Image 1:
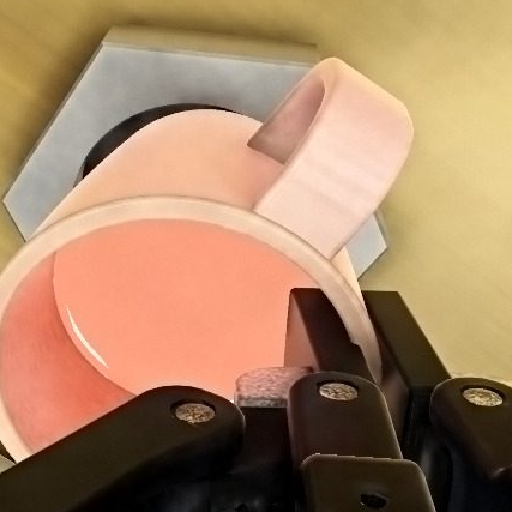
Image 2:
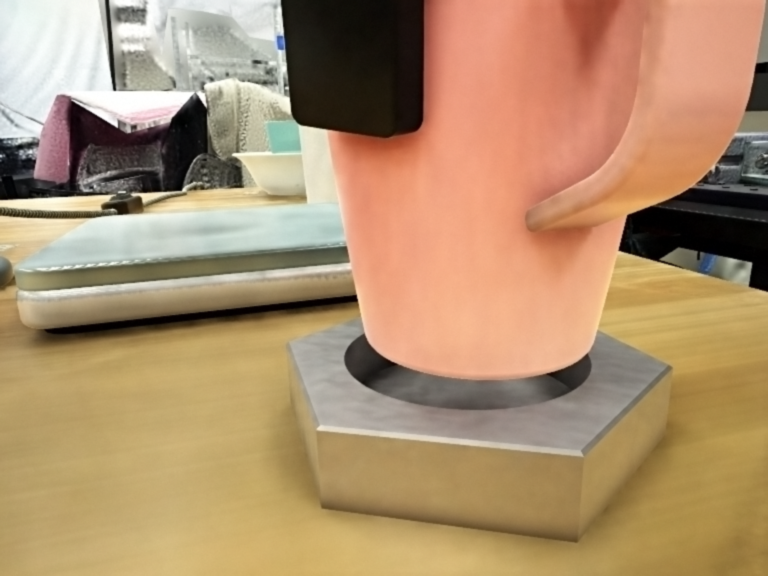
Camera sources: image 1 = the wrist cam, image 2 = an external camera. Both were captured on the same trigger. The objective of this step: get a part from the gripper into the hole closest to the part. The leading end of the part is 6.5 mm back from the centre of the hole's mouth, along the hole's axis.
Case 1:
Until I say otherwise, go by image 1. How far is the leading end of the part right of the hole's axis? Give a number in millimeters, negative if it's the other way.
+3.2
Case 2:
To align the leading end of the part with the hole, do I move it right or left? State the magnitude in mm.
3.2 mm left
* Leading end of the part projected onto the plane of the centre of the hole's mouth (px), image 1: [211, 202]
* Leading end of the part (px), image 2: [475, 335]
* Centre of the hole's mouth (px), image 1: [191, 223]
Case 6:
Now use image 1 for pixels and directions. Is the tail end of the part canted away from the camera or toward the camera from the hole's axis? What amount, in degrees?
0°
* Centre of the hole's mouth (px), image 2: [463, 352]
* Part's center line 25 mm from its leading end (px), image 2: [477, 219]
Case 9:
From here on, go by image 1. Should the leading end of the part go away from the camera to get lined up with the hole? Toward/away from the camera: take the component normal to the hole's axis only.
Yes
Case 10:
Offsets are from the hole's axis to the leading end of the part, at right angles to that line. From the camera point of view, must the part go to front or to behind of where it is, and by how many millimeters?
To behind, 6.1 mm
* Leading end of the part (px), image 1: [208, 214]
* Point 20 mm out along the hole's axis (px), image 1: [181, 264]
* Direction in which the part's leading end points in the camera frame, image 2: [0.03, 0.96, 0.27]
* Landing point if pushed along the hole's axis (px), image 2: [475, 363]
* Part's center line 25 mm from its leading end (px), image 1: [197, 267]
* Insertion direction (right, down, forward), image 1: [0.14, -0.49, 0.86]
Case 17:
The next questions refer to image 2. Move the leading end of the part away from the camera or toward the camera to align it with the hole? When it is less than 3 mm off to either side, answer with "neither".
Away
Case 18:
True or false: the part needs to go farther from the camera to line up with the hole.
True
